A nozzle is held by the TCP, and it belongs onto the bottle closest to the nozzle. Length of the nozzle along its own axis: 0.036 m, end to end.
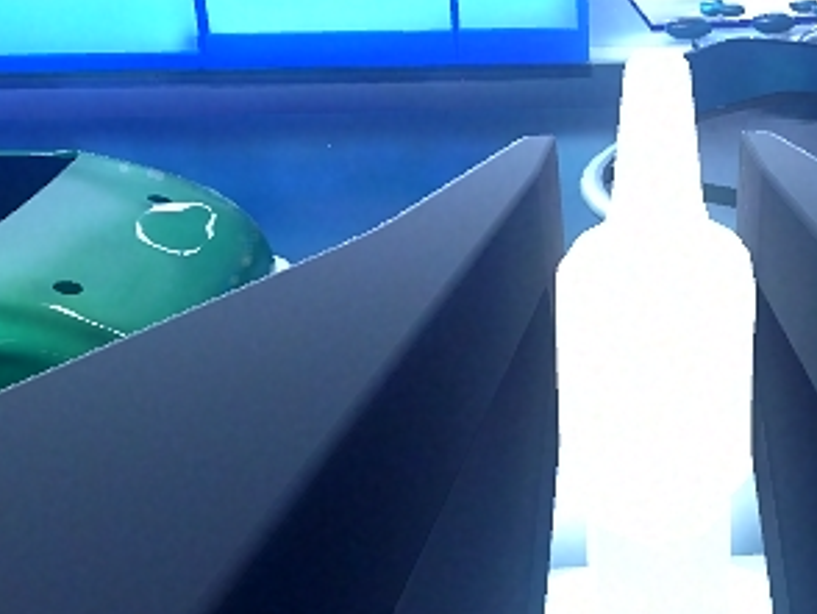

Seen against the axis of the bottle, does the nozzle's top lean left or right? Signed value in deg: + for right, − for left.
-1

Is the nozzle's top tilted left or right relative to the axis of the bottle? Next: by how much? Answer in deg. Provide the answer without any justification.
1 degree left

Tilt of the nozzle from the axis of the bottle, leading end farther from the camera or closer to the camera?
farther

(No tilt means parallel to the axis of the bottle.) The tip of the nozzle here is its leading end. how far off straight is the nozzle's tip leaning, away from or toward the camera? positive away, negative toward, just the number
+2°

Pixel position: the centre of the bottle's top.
[657, 497]

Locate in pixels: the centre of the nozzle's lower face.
[656, 455]

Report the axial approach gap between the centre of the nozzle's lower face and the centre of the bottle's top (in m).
0.0045

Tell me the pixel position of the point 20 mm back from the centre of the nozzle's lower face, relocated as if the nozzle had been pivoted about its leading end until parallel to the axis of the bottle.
[655, 245]

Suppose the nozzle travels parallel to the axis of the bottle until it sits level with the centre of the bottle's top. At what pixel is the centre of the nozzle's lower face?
[657, 497]

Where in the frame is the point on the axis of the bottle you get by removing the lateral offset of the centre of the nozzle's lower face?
[657, 454]
